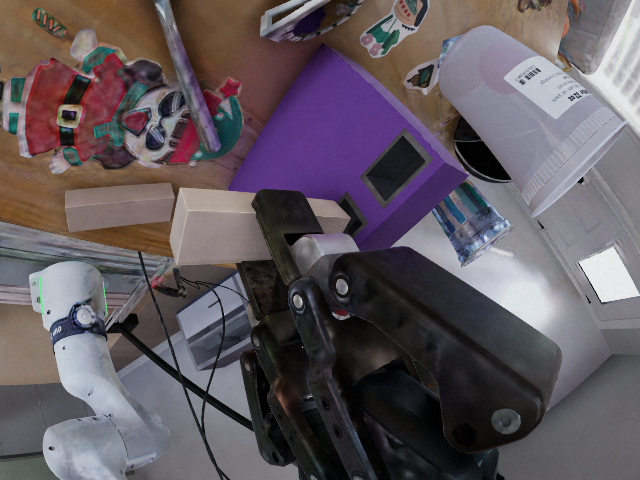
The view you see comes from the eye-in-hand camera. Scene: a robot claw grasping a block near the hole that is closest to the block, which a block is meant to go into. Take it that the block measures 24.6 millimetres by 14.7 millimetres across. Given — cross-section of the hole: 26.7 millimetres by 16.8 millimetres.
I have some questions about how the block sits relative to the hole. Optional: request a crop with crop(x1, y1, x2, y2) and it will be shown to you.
crop(120, 90, 420, 390)
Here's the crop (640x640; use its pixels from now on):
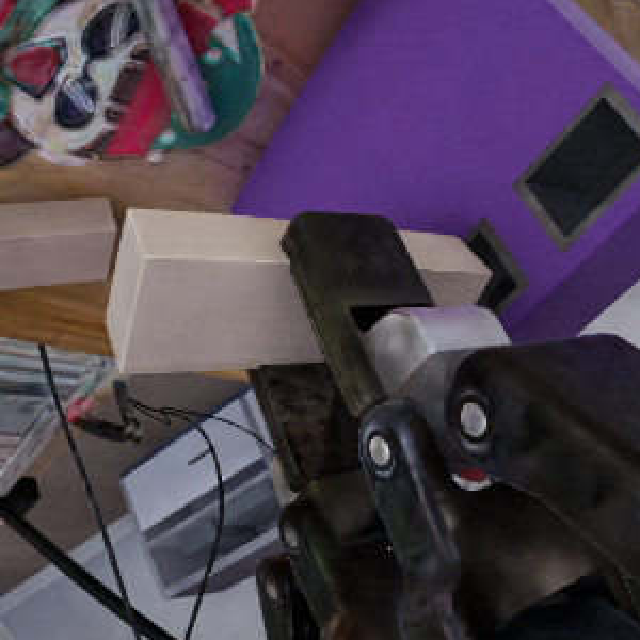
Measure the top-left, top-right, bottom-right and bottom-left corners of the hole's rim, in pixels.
(480, 230), (517, 286), (447, 354), (416, 300)
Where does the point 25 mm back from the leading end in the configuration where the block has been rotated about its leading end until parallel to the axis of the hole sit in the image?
(370, 299)
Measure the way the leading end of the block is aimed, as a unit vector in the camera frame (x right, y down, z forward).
[0.76, -0.01, 0.66]
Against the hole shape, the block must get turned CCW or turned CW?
CW
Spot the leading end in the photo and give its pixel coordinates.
(451, 297)
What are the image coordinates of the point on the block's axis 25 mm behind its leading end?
(362, 295)
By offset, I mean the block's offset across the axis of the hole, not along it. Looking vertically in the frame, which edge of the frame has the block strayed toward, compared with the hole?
The bottom edge
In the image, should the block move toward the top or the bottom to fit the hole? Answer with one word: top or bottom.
top
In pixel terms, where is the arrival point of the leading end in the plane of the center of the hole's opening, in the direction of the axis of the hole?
(469, 296)
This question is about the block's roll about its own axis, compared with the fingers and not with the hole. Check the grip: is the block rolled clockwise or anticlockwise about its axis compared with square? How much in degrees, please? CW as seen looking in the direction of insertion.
anticlockwise, 15°
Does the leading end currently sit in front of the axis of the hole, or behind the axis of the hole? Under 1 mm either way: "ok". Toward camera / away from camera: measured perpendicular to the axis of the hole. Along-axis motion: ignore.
in front
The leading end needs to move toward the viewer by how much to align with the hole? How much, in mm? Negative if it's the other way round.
-1.8
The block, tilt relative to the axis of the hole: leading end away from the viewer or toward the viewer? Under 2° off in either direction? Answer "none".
toward
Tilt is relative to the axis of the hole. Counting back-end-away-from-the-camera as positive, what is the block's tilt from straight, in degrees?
6 degrees
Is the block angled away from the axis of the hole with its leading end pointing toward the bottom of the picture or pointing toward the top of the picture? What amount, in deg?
down, 2°
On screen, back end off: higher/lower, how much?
Higher, 2°
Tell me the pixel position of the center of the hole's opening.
(463, 293)
